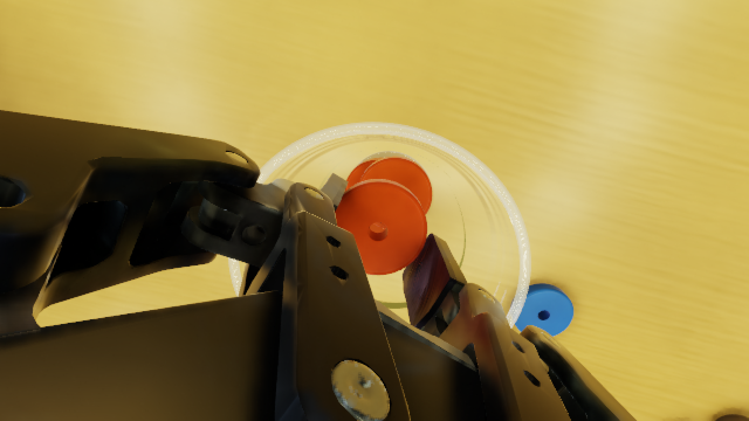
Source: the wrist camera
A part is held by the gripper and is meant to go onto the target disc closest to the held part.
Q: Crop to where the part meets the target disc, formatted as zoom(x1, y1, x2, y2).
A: zoom(280, 120, 470, 310)
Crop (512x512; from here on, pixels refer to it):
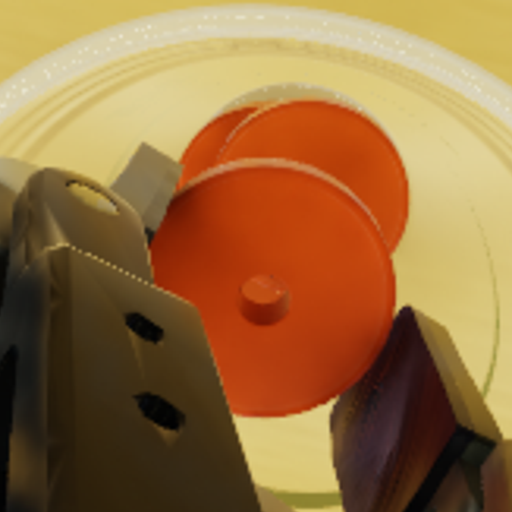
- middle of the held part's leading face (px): (263, 280)
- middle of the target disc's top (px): (307, 204)
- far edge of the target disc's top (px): (293, 298)
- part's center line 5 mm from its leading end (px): (263, 291)
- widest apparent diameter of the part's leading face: 250 px
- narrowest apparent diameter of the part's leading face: 238 px
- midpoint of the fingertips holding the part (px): (261, 291)
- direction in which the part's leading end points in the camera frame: [0.00, -0.28, 0.96]
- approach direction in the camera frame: [0.08, -0.31, 0.95]
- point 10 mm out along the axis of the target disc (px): (306, 220)
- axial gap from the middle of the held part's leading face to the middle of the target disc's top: 34.7 mm
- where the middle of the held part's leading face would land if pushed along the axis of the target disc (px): (276, 216)
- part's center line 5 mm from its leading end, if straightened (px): (261, 292)
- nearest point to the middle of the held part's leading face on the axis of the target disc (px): (302, 266)
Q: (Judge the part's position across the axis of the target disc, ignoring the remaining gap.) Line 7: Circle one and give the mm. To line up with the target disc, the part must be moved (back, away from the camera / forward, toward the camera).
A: Forward, toward the camera, 3.1 mm
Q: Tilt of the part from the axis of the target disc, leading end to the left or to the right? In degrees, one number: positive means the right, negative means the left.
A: -4
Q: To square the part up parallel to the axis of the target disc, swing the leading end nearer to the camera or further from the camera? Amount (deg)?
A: 2 degrees nearer
